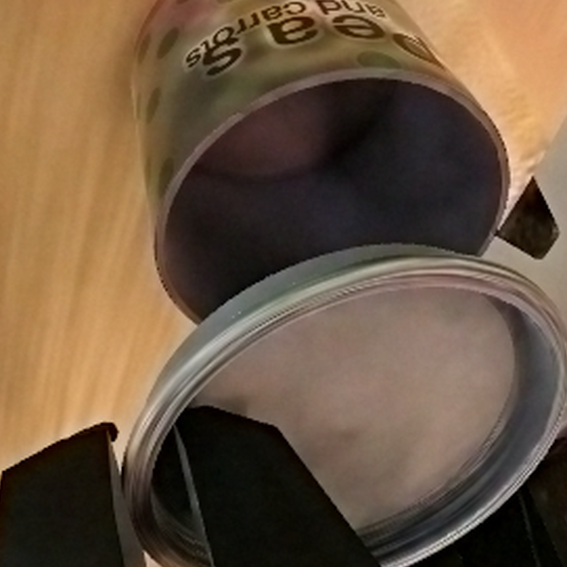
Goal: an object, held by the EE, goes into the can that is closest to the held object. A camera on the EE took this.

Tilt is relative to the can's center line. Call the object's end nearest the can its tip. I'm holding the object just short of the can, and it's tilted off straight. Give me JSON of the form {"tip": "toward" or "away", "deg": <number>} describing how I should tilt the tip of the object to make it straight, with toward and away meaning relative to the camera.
{"tip": "toward", "deg": 8}

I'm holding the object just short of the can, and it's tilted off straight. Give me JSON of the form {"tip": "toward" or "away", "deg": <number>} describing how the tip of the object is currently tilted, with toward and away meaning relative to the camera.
{"tip": "away", "deg": 8}

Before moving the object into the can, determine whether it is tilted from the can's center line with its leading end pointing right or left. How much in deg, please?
6° left

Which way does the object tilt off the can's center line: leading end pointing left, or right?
Left

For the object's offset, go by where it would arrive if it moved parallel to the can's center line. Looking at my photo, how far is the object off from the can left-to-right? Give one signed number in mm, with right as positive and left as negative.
-9.4 mm

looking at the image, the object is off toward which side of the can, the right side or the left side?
the left side

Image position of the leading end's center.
(344, 417)

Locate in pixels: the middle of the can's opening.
(340, 232)

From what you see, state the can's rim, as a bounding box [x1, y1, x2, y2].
[166, 81, 502, 347]

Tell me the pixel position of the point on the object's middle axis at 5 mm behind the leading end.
(356, 443)

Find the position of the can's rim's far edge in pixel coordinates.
(373, 332)

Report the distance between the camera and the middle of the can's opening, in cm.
12.8 cm

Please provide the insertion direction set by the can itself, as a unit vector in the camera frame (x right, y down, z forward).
[-0.23, -0.71, 0.67]

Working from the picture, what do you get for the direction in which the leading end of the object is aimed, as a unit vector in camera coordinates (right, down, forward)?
[-0.28, -0.57, 0.77]

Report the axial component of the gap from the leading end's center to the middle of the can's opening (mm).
33.8

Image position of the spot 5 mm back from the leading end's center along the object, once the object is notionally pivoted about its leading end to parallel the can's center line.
(354, 447)

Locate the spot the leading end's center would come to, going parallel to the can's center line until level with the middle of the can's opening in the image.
(289, 255)
